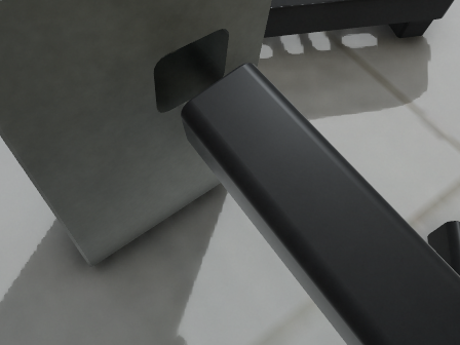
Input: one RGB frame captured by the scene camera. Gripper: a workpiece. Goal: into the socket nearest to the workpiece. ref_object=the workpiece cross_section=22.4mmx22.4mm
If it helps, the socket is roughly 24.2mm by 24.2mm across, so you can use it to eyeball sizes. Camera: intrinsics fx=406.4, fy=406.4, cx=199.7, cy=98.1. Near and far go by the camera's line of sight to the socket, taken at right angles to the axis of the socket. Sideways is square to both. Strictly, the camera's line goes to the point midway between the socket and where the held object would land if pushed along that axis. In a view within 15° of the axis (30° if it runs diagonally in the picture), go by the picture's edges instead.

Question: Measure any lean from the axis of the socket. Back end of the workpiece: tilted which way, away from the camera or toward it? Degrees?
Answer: Away from the camera, 4°
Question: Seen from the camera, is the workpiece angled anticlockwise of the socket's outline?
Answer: Yes
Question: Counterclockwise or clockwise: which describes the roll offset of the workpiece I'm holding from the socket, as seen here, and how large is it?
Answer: Counterclockwise, 11°.
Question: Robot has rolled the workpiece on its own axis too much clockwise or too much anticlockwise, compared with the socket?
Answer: anticlockwise
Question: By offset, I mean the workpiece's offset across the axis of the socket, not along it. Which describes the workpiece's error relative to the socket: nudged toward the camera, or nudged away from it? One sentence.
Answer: It's nudged toward the camera.
